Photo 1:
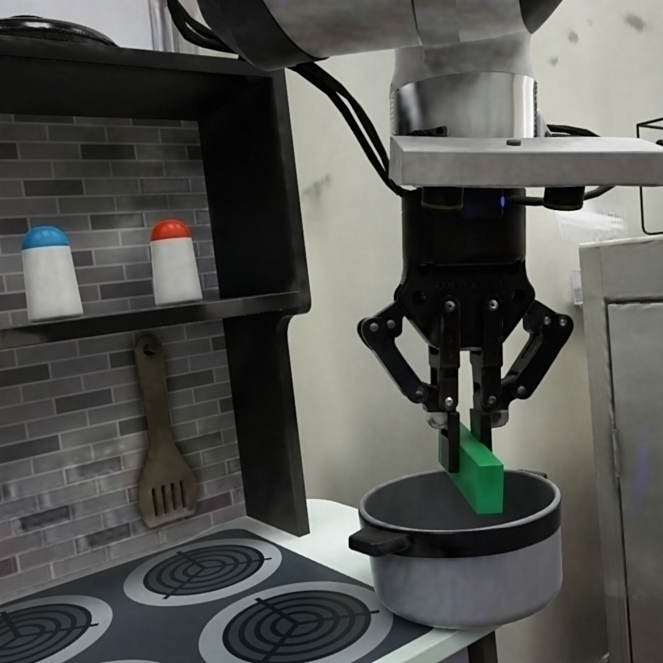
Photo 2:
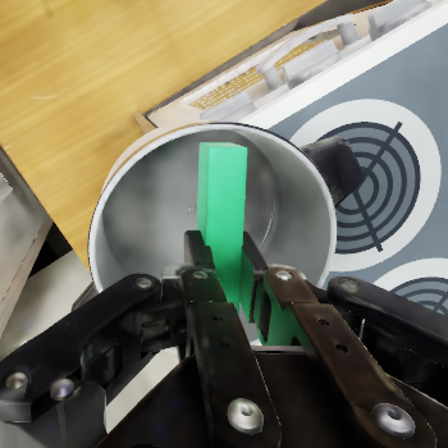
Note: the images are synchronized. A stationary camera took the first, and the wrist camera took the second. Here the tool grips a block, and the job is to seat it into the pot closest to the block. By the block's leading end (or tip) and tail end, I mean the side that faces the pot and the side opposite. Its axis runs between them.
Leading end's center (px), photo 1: (467, 484)
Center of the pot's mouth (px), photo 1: (457, 495)
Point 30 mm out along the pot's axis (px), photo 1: (452, 448)
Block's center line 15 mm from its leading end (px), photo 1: (467, 461)
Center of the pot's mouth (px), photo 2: (216, 249)
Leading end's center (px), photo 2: (211, 239)
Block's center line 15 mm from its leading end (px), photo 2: (217, 250)
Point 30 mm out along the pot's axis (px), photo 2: (235, 279)
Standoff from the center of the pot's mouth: 8.6 mm
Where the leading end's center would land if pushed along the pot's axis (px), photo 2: (207, 232)
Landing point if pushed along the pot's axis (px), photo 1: (468, 498)
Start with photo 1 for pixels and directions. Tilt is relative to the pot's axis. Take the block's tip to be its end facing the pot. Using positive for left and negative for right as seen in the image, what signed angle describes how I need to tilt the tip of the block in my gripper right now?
-6°
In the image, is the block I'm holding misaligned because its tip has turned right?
No
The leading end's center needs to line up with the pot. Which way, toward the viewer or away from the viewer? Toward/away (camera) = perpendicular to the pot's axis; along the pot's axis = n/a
Away
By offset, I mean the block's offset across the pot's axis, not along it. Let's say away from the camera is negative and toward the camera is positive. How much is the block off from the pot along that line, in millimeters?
+7.7 mm
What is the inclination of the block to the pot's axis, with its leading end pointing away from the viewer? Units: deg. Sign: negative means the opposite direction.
4
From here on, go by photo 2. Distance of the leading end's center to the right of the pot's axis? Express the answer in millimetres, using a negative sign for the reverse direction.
-4.7
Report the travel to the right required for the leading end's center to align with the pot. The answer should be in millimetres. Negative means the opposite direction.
4.7
